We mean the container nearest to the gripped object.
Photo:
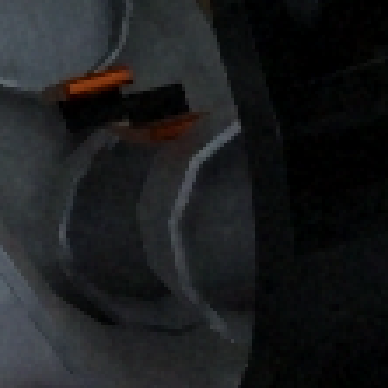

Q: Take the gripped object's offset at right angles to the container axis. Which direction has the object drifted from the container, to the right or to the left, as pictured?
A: It has drifted to the right.
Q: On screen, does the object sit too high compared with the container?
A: Yes
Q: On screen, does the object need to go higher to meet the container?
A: No
